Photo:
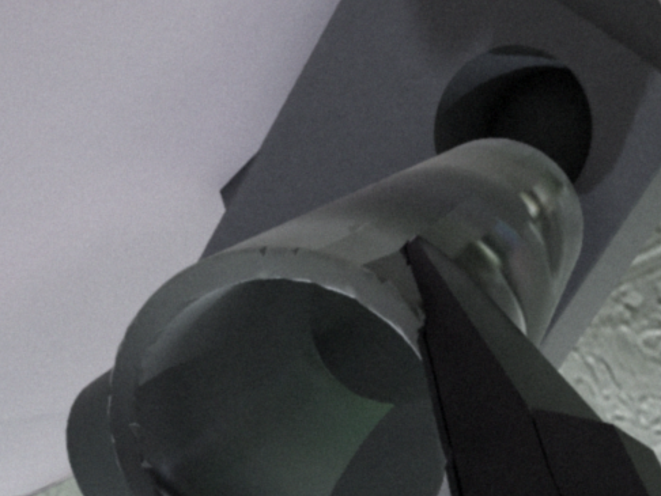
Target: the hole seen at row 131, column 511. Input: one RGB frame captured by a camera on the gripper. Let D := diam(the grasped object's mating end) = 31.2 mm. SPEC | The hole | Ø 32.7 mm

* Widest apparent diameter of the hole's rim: 171 px
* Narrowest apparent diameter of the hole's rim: 157 px
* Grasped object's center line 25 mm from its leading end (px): x=471, y=252
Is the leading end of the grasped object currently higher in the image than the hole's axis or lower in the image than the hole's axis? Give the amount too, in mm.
Lower, 17.7 mm
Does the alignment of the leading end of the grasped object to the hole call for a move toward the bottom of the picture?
No
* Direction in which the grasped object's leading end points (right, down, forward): [0.12, -0.29, 0.95]
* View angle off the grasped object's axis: 12.9°
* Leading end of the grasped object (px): x=496, y=226
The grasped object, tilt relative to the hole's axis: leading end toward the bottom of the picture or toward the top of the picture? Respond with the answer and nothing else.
Up
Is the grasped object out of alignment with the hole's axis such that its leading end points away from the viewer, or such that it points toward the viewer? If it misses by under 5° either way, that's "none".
Away
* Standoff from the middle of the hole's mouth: 18.5 mm
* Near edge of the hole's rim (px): x=590, y=143
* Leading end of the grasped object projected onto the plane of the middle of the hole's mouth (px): x=529, y=227
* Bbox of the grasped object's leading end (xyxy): [412, 137, 583, 311]
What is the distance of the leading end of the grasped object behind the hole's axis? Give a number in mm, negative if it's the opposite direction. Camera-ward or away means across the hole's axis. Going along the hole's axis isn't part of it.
-6.9
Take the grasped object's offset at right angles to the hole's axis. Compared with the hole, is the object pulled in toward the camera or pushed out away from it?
Pulled in
